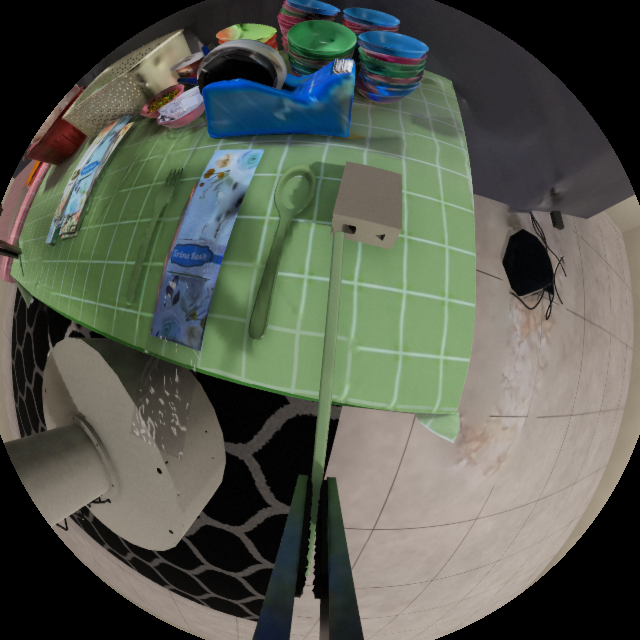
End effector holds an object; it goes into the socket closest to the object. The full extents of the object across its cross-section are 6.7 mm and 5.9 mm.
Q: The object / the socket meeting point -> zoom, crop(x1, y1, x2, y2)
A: crop(290, 190, 390, 290)
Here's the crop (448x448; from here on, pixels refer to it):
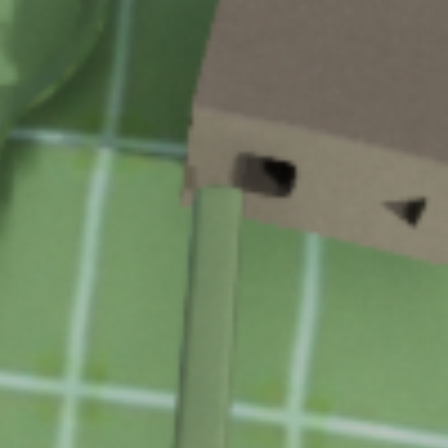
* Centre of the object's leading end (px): (219,196)
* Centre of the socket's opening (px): (262,176)
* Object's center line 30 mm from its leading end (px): (206,378)
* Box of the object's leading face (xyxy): [194, 181, 244, 211]
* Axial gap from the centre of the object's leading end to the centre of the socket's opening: 8 mm
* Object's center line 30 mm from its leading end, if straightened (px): (178,383)
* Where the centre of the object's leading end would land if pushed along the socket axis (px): (229,153)
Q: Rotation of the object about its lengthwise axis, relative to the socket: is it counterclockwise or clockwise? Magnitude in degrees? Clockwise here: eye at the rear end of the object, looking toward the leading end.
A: Unclear from this view: probably between 21 degrees clockwise and 15 degrees counterclockwise. I'd look again from closer, or from another side.
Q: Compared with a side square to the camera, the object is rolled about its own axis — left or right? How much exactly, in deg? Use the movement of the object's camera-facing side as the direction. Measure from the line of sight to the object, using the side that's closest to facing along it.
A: Unclear from this view: probably between 24 degrees left and 12 degrees right. I'd look again from closer, or from another side.
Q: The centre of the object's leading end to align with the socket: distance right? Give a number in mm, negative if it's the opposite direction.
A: +5
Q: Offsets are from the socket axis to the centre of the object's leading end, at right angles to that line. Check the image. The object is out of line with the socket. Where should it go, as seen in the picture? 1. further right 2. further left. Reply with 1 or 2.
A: 1
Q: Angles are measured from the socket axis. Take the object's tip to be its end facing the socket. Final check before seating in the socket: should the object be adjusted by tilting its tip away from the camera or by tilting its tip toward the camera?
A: It should be adjusted by tilting its tip 4° toward the camera.
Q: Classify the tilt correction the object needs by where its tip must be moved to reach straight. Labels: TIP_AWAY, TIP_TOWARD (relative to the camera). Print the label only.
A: TIP_TOWARD
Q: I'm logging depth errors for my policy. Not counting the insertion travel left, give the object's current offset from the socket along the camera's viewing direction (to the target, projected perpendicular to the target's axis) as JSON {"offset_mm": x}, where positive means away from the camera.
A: {"offset_mm": -3}
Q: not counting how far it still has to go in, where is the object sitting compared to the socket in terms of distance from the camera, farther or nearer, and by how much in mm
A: nearer, 3 mm
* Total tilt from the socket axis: 7 degrees
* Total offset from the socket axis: 6 mm
